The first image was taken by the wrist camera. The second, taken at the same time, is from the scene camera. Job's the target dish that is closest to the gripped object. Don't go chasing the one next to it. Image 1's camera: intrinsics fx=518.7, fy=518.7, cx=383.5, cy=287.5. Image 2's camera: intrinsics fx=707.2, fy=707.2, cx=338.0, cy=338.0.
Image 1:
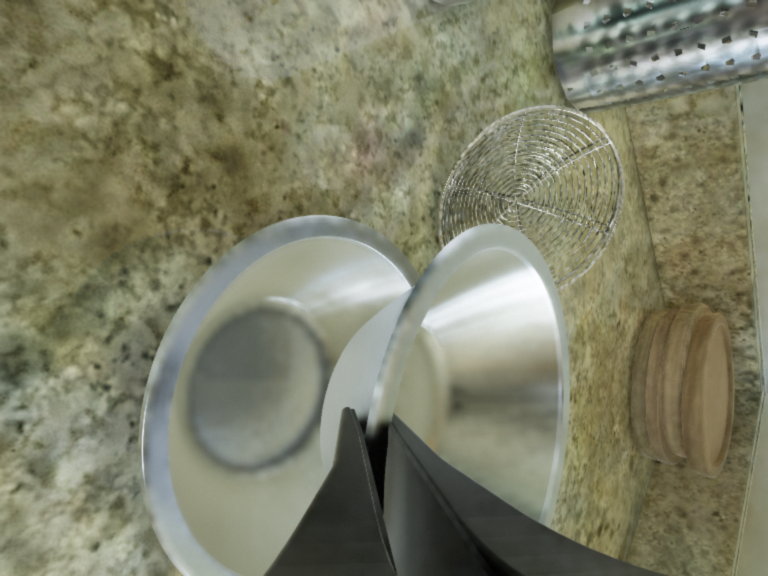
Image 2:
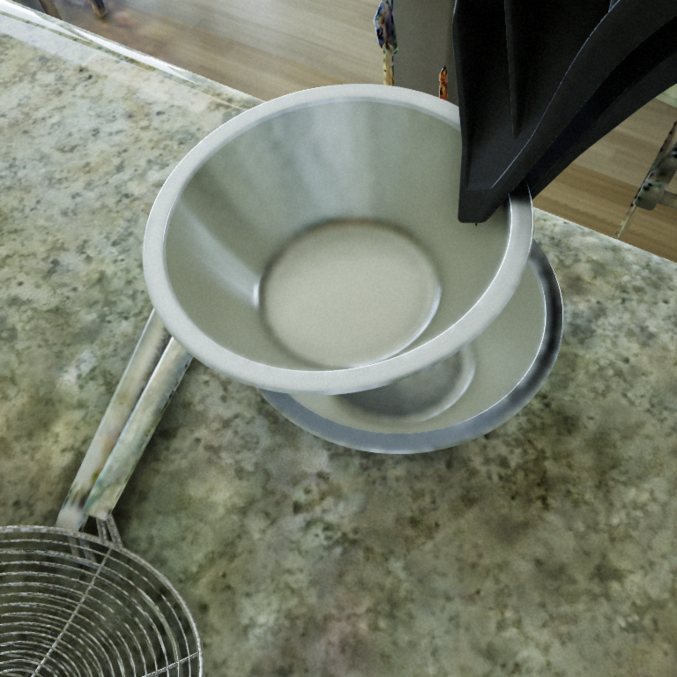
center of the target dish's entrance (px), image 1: [333, 405]
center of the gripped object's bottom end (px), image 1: [385, 410]
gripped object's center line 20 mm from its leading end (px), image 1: [428, 420]
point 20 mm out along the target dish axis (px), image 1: [372, 415]
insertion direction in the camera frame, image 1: [-0.74, -0.03, 0.67]
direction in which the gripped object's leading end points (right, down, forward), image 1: [-0.79, -0.03, 0.61]
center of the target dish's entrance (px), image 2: [395, 298]
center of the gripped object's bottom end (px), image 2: [348, 292]
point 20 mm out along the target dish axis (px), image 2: [395, 269]
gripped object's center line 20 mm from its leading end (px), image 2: [342, 263]
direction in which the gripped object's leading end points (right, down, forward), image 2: [0.13, 0.51, 0.85]
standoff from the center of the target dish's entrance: 8.6 mm
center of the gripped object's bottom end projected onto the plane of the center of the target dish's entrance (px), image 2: [349, 304]
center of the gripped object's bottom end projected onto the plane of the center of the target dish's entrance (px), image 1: [369, 406]
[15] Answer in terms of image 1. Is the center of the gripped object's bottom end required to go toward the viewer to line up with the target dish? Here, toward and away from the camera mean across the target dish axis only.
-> yes
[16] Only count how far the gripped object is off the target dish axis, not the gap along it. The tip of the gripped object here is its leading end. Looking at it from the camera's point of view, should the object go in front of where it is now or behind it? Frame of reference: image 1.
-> front
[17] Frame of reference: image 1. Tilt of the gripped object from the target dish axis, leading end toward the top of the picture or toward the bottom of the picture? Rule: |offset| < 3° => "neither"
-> neither
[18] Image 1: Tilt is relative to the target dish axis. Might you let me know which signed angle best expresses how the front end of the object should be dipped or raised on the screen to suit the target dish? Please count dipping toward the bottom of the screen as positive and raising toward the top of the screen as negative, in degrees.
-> -2°
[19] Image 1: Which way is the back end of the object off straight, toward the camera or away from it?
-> Away from the camera, by 4°.
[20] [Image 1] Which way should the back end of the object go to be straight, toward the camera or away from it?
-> Toward the camera, by 4°.
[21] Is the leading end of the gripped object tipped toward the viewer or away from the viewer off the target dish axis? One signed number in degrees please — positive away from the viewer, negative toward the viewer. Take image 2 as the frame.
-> 1
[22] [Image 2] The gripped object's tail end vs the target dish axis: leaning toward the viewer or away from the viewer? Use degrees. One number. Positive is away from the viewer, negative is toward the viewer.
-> -1
